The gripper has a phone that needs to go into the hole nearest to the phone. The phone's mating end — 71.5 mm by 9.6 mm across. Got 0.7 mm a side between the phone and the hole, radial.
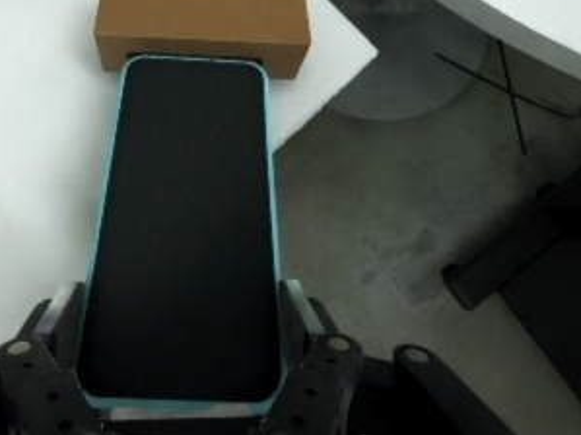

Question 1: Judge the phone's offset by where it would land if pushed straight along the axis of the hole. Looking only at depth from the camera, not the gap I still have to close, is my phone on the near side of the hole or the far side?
It's on the near side.
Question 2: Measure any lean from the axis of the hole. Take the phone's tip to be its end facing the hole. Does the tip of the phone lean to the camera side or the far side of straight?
It leans to the far side, by 5.2°.
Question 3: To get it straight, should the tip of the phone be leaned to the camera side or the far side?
Lean it 5.2° to the camera side.
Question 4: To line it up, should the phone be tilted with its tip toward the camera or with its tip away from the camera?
Tilt it 5.2° with its tip toward the camera.
